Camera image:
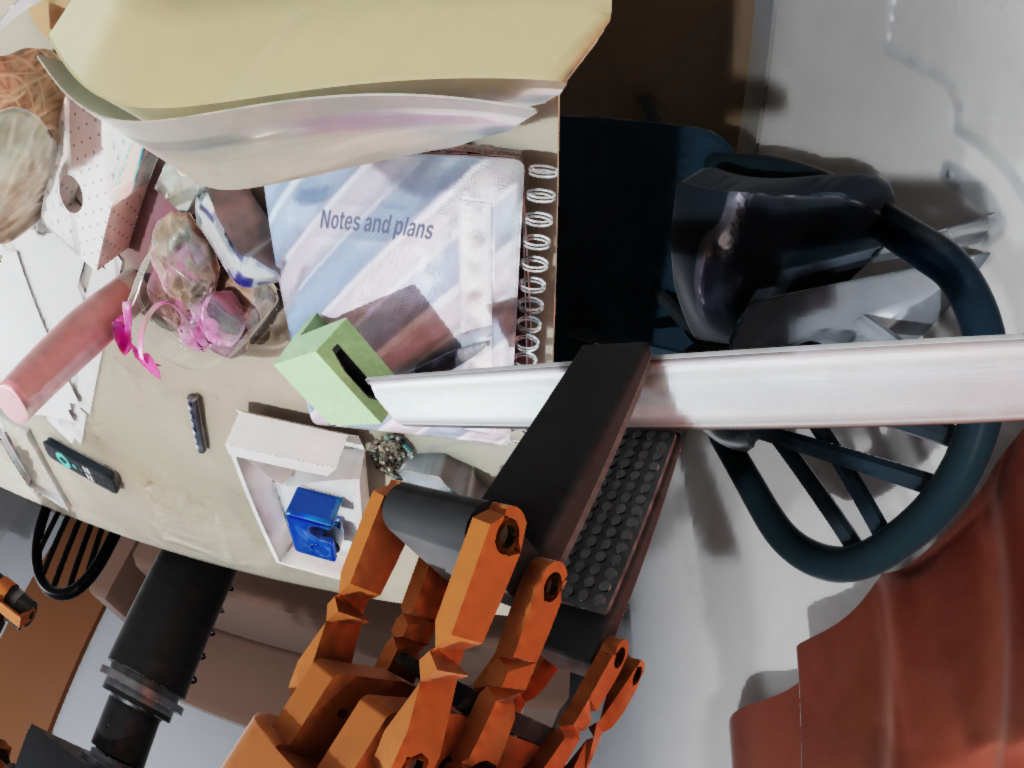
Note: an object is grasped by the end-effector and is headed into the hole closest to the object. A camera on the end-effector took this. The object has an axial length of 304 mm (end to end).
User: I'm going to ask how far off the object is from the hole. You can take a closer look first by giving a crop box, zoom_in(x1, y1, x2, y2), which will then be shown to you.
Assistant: zoom_in(270, 250, 550, 530)
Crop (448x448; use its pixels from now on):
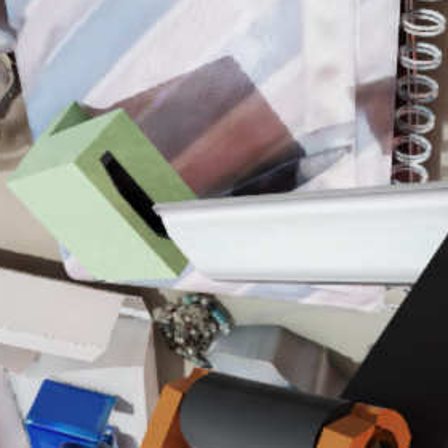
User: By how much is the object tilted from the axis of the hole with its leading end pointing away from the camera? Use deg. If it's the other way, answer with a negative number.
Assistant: -5
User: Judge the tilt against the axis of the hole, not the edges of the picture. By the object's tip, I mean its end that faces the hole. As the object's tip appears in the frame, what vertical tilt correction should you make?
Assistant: Tip tilted down
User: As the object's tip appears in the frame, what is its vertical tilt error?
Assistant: Tip tilted up
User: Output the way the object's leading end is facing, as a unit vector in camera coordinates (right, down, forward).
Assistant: [-0.80, 0.04, 0.59]
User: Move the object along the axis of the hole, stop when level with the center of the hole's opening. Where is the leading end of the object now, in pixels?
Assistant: (131, 251)
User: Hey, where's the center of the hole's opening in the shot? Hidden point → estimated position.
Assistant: (141, 203)
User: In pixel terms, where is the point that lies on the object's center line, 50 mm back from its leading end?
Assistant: (316, 244)
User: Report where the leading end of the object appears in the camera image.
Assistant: (184, 246)
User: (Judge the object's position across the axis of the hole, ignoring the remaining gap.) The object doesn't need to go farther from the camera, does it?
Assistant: Yes, it does.
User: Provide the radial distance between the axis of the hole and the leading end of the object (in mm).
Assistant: 15.6 mm
